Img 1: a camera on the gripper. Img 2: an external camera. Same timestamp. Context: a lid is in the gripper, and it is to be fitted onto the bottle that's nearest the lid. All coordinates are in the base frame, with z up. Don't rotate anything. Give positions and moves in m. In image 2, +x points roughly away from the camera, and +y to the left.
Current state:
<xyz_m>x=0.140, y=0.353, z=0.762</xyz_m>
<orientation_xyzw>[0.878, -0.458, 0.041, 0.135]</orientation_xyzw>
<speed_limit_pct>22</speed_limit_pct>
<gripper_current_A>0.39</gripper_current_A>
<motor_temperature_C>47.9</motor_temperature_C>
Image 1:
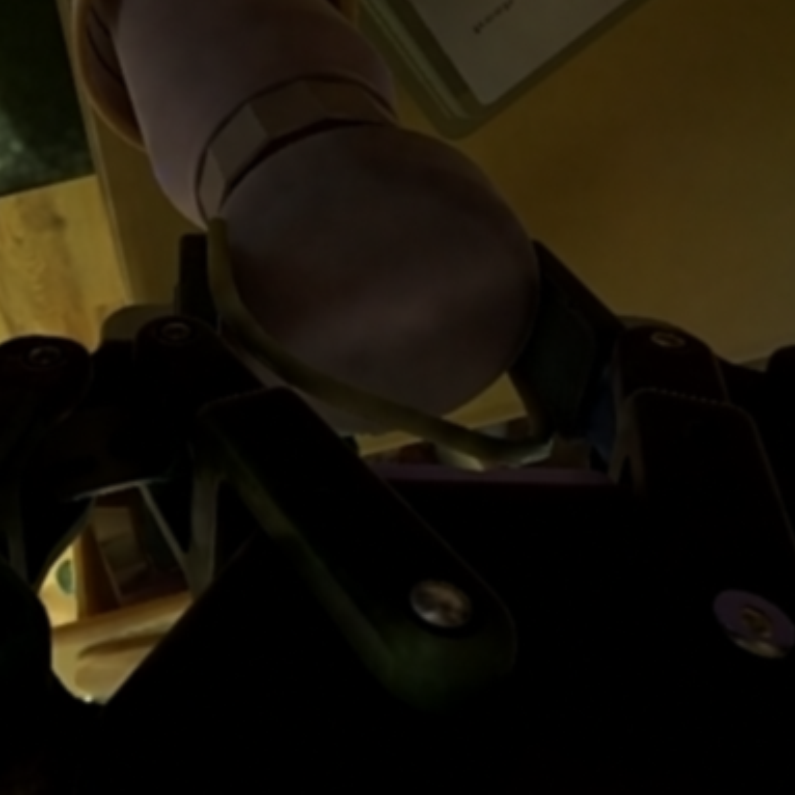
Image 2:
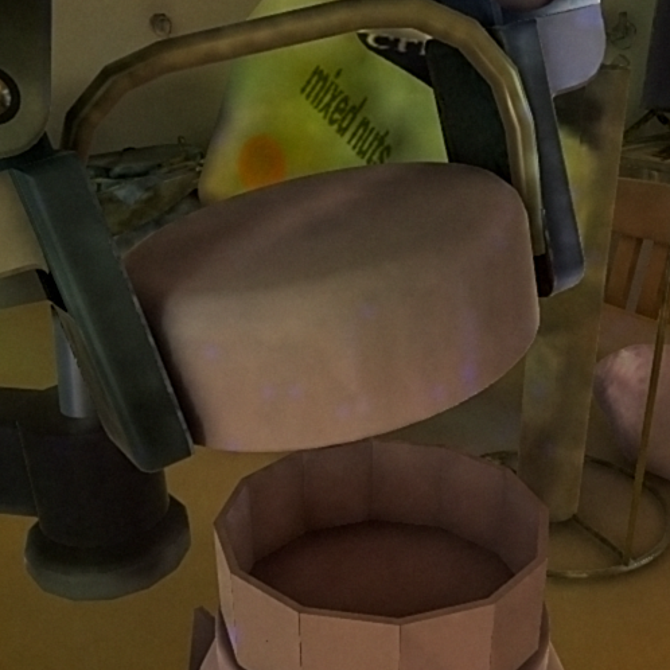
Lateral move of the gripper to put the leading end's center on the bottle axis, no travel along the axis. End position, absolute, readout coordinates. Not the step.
x=0.137, y=0.346, z=0.762

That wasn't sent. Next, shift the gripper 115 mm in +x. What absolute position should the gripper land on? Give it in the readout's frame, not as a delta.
x=0.255, y=0.353, z=0.762
